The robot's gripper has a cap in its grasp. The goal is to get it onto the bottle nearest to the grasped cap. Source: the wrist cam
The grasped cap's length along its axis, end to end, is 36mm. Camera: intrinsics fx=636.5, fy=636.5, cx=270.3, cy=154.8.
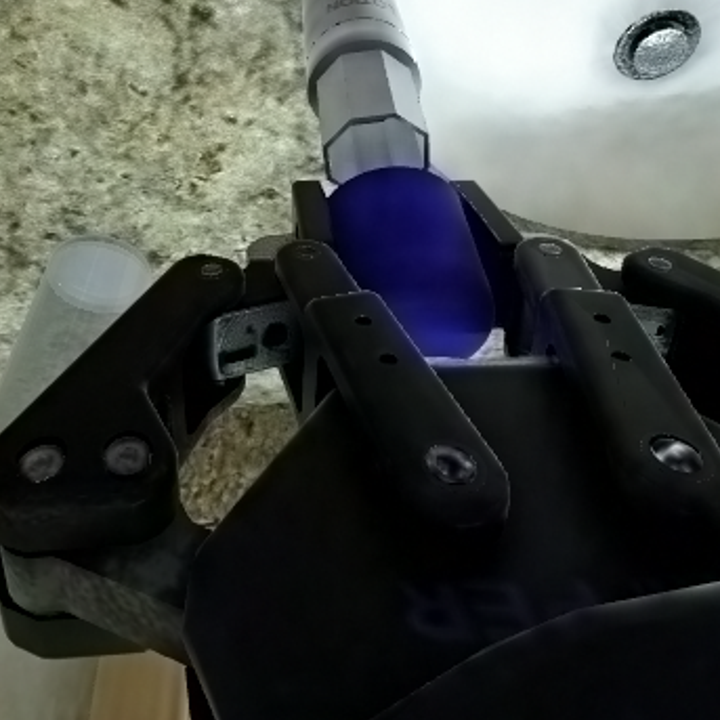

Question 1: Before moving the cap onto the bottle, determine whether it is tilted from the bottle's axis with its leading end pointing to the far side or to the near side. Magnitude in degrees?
Far side, 1°
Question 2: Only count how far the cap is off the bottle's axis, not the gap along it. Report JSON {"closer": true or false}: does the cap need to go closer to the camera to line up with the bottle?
{"closer": true}
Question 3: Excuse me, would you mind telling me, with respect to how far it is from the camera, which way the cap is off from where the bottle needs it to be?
Too far from the camera
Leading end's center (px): (389, 221)
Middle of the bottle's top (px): (376, 158)
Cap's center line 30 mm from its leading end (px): (411, 319)
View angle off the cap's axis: 45°
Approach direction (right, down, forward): [0.00, -0.63, 0.77]
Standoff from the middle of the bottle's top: 19.5 mm
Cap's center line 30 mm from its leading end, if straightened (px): (408, 320)
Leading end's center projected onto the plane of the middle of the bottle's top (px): (379, 171)
